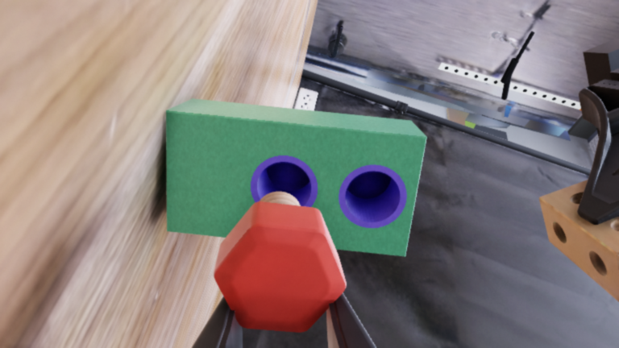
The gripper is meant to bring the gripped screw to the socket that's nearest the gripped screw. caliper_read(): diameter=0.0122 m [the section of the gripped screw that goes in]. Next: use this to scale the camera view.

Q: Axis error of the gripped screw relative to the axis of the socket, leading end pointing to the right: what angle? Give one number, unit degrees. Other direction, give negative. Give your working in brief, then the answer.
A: Leading end at (278, 211)
30 mm back along its center line: (280, 271)
If it were straight, that would be at (261, 268)
The difference has a component of 19.4 px to the right
At about 4.96 px/mm, that's 19.4 / 4.96 = 3.9 mm
Its back end leans asin(3.9 / 30) = 7° that way, so its leading end points to the left
Final answer: -7
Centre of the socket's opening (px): (284, 188)
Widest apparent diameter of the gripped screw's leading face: 46 px
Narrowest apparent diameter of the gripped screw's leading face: 42 px
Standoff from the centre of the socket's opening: 18.7 mm
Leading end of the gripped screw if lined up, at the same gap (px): (277, 211)
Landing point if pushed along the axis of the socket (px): (285, 188)
